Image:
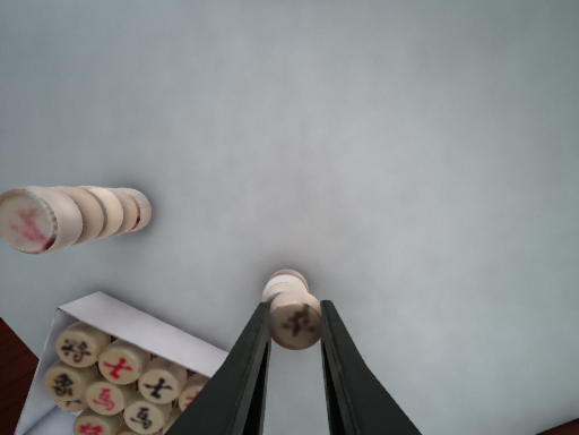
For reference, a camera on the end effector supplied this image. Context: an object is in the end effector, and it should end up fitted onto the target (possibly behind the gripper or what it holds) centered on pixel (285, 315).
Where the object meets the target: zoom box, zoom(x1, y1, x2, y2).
zoom(230, 210, 380, 360)
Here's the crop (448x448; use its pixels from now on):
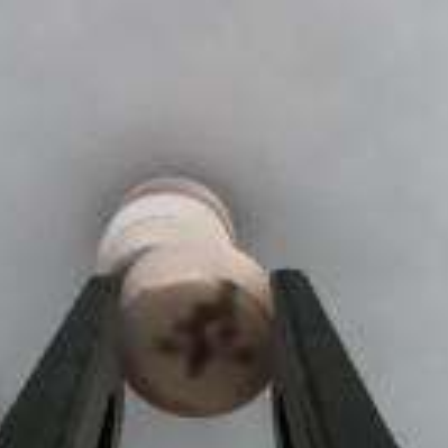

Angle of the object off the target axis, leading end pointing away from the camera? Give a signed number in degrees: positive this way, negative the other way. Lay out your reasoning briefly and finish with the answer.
If it were straight, the object would be seen about 35° from end-on
It's seen about 38° from end-on
Its back end leans 38 - 35 = 3° away from the camera, so its leading end points towards the camera
=> -3

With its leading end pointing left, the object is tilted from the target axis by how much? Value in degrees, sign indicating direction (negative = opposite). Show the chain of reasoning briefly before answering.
Leading end at [196, 305]
10 mm back along its center line: [196, 351]
If it were straight, that would be at [197, 348]
The difference has a component of 0.6 px left
At about 6.71 px/mm, that's 0.6 / 6.71 = 0.1 mm
Its back end leans asin(0.1 / 10) = 1° that way, so its leading end points right
=> -1

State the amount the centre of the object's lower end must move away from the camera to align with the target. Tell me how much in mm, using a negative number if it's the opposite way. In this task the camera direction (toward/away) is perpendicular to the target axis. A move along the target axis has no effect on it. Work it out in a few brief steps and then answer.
Leading end at [196, 305], target at [167, 313]
Gap along the axis ≈ 1.8 mm
Pushed straight on, it lands at [196, 299]
Its miss has a component of 16.0 px towards the camera
Scale that way ≈ 5.34 px/mm
Offset = 16.0 / 5.34 = 3.0 mm
=> 3.0
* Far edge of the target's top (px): [165, 380]
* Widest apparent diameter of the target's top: 151 px
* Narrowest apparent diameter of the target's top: 135 px
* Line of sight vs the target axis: 36 degrees
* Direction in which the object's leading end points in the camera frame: [0.04, -0.21, 0.98]
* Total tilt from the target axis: 2 degrees
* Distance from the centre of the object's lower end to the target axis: 5.8 mm
